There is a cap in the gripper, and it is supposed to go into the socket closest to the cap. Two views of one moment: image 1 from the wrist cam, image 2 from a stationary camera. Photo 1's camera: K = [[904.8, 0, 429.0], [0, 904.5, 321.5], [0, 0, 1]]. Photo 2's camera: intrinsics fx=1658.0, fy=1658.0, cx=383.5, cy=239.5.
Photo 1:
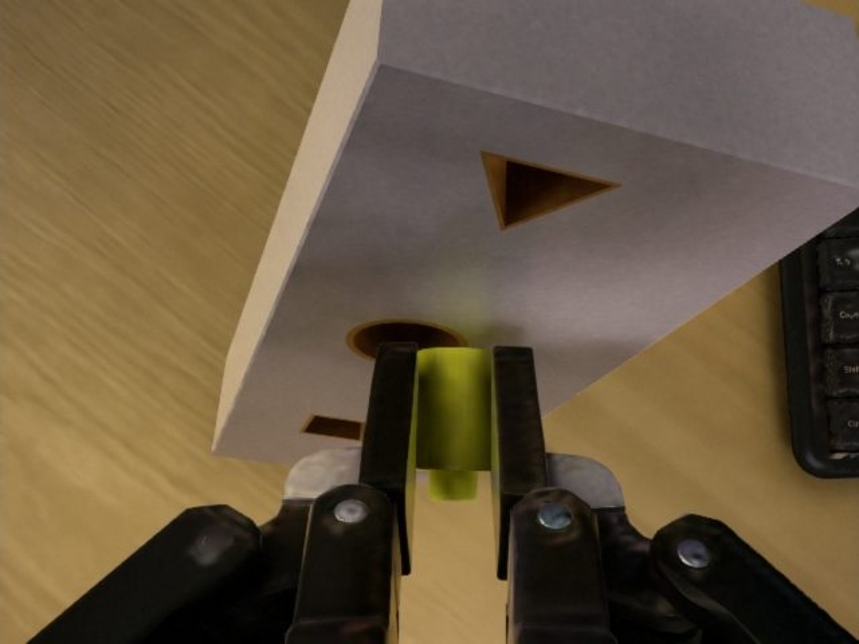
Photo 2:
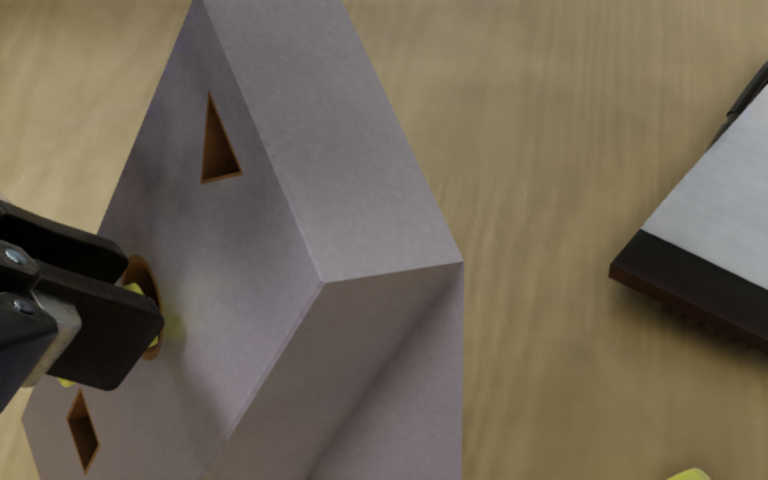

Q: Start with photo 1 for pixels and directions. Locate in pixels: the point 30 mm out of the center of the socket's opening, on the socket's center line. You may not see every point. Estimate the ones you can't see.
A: (396, 491)
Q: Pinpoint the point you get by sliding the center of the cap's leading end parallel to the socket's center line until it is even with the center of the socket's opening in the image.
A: (457, 332)
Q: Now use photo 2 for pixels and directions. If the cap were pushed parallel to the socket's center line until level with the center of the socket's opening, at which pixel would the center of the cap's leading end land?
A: (162, 310)
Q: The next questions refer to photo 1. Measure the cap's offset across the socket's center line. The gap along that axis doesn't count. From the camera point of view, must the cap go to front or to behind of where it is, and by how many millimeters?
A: To behind, 7.6 mm
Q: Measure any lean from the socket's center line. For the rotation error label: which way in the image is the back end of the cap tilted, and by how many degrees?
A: Right, 2°
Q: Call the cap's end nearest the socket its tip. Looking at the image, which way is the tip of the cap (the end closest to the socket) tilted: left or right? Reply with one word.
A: left
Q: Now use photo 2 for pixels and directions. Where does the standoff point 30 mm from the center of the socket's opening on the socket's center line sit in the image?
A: (16, 327)
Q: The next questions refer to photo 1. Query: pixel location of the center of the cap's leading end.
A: (456, 352)
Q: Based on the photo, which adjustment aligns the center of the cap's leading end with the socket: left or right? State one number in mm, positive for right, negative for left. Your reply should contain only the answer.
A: -9.8
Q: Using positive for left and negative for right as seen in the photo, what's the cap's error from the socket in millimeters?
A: -9.8 mm
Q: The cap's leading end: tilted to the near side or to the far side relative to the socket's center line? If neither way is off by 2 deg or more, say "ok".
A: near side
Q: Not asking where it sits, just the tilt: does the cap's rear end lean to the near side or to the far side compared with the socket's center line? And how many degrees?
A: far side, 14 deg
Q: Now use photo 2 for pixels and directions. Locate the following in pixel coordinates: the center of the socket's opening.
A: (141, 307)
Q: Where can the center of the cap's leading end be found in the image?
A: (144, 313)
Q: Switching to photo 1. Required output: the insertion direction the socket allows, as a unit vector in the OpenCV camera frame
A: [0.05, -0.91, 0.41]
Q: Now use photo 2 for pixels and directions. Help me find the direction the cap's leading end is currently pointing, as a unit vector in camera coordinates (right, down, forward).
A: [0.87, -0.33, 0.36]
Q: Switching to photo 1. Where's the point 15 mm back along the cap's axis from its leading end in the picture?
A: (454, 431)
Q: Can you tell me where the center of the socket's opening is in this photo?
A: (407, 344)
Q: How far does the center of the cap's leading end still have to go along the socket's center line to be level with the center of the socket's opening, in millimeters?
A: 4.3 mm
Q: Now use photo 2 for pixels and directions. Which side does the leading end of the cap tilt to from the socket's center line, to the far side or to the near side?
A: near side
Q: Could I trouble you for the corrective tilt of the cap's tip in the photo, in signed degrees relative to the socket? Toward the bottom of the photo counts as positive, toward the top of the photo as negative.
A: +12°
